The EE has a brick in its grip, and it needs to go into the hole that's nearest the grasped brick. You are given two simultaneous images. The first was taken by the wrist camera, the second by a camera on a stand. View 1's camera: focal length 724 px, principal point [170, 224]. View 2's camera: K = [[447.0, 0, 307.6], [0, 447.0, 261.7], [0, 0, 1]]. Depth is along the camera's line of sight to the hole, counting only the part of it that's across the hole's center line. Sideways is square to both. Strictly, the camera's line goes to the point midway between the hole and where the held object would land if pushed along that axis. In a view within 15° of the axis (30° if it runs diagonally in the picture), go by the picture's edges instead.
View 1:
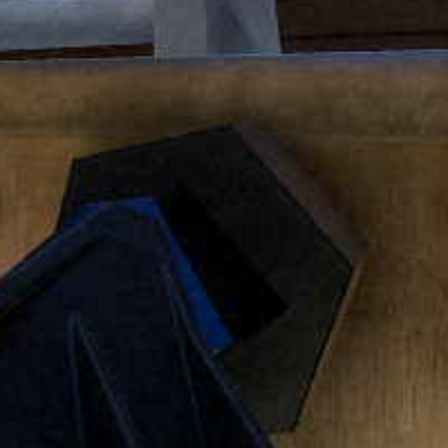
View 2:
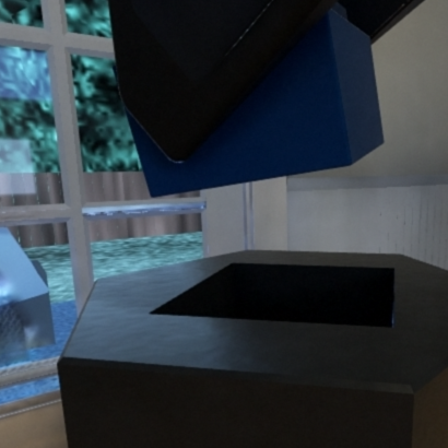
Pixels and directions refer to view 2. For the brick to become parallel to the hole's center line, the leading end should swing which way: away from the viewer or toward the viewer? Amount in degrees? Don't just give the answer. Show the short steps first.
If it were straight, the brick would be seen about 90° from end-on
It's seen about 86° from end-on
Its tail end leans 90 - 86 = 4° toward the viewer, so its leading end points away from the viewer
=> 4° toward

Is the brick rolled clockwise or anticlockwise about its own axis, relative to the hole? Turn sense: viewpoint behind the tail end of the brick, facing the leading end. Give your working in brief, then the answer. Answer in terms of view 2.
Across its leading end, its midline runs from [202, 180] to [371, 152]
Matched to the hole, that would run from [197, 182] to [372, 151]
So it's rolled about 7° clockwise
=> Clockwise

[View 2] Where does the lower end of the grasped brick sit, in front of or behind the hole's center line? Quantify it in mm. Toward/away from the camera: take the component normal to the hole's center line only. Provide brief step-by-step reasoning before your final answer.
View 2: leading end at [281, 167], hole at [292, 286]
View 1: leading end at [136, 305], hole at [178, 292]
Let g be the gap along the axis, d the offset away from view 2's camera, and s the offset to the right in view 2
s ≈ -1.7 mm
In view 2 it looks 20.9 mm out along the axis: 0.96 g + 0.27 d = 20.9
In view 1 it looks 8.5 mm out along the axis: 0.45 g - 0.84 d - 0.32 s = 8.5
Solving: g = 21.2 mm, d = 1.9 mm
=> 1.9 mm behind

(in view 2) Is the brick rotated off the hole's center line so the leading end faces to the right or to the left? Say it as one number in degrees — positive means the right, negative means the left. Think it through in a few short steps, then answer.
Leading end at [281, 167]
10 mm back along its center line: [268, 108]
If it were straight, that would be at [279, 107]
The difference has a component of 10.9 px to the left
At about 5.92 px/mm, that's 10.9 / 5.92 = 1.8 mm
Its tail end leans asin(1.8 / 10) = 10° that way, so its leading end points to the right
=> 10
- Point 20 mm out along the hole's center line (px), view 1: [140, 315]
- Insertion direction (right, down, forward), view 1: [0.39, -0.15, 0.91]
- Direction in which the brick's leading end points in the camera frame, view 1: [0.56, -0.10, 0.82]
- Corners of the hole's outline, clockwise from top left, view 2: [147, 313], [232, 262], [394, 268], [394, 328]
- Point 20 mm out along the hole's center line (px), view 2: [291, 174]
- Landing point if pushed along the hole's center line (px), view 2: [283, 284]
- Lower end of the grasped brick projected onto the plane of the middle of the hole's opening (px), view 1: [176, 281]

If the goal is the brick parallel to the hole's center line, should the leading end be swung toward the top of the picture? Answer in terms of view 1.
Yes

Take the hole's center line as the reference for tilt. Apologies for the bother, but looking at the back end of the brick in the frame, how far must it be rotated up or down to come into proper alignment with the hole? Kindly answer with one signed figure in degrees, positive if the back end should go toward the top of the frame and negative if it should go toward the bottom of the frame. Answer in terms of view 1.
-8°
